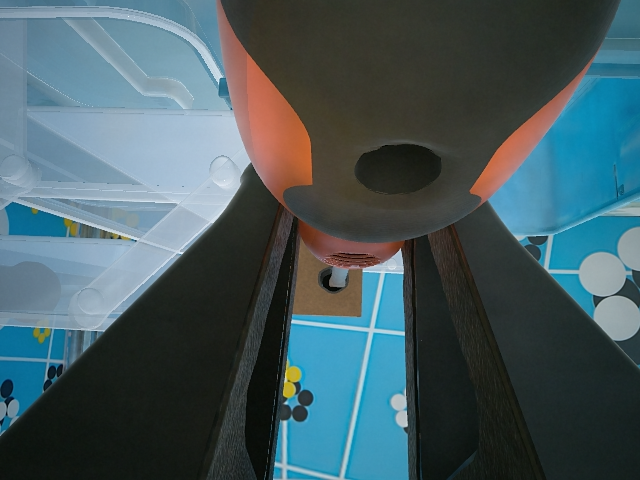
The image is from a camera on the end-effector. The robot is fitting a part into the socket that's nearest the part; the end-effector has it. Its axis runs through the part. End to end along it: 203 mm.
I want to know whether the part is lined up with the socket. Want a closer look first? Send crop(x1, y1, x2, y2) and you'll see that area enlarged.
crop(290, 220, 390, 320)
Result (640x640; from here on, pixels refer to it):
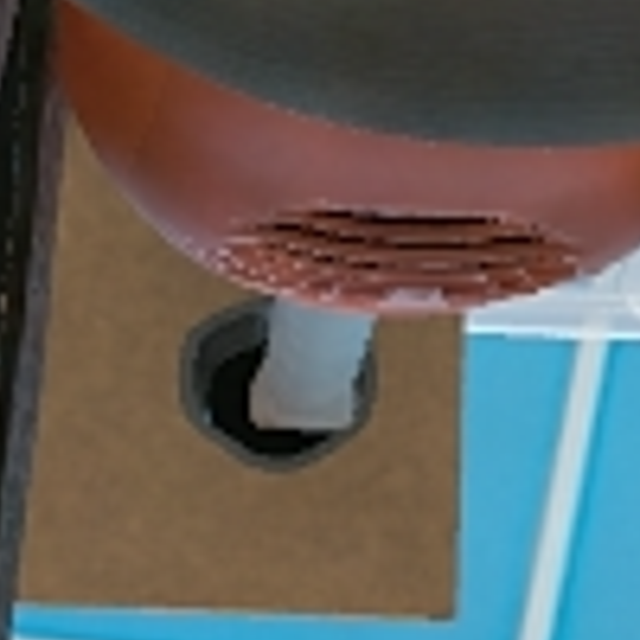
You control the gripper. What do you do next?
Swing the part's back end 5.2° down in the image, pivoting on its leading end. Shift the part 2.8 mm up in the image. Then guide it straight in.
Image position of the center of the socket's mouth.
[277, 377]
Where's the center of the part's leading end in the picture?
[297, 423]
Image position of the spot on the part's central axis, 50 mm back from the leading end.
[327, 283]
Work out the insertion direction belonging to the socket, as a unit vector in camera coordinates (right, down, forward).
[0.03, 0.12, 0.99]
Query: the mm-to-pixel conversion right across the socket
16.4
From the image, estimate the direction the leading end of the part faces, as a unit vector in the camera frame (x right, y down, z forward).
[0.00, 0.21, 0.98]
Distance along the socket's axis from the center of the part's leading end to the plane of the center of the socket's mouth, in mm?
Can't tell exactly when looking along the axis: probably 0 to 19 mm. A look from the side would help.
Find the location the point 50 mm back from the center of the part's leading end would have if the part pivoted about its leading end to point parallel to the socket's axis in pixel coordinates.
[294, 378]
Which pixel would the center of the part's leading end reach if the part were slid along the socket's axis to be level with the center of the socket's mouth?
[297, 423]
